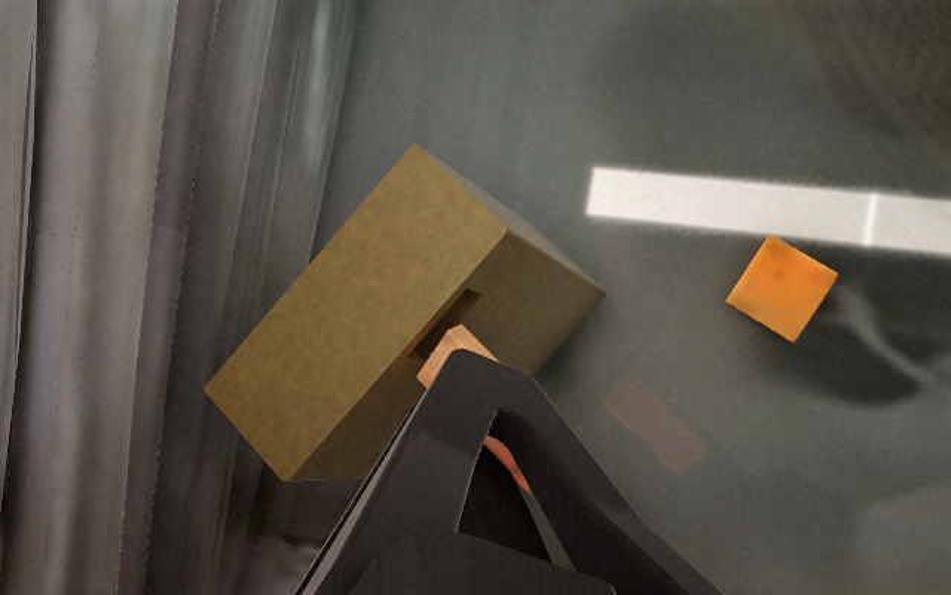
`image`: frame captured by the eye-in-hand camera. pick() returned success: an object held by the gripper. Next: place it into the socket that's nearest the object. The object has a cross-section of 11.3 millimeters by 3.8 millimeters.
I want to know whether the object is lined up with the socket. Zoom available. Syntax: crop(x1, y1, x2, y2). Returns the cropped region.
crop(310, 250, 480, 420)
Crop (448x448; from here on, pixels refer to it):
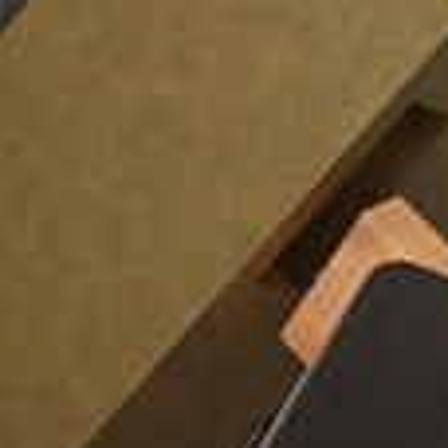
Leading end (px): [338, 266]
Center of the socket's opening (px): [355, 199]
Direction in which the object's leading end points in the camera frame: [-0.69, -0.67, 0.28]
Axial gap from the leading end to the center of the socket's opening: 3.0 mm
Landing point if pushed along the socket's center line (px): [307, 234]
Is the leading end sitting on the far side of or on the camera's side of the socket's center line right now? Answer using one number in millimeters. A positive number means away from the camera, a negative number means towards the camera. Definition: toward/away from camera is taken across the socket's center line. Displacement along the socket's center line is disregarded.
-1.8
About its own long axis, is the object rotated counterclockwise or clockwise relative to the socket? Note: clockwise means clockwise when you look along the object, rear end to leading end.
Counterclockwise
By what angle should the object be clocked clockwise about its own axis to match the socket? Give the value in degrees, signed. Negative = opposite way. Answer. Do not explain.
+24
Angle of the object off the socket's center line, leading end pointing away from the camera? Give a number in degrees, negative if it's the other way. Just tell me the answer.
-3
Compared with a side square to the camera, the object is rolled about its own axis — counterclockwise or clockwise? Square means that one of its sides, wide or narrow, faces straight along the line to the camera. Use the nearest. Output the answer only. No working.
Counterclockwise
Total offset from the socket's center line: 4.1 mm
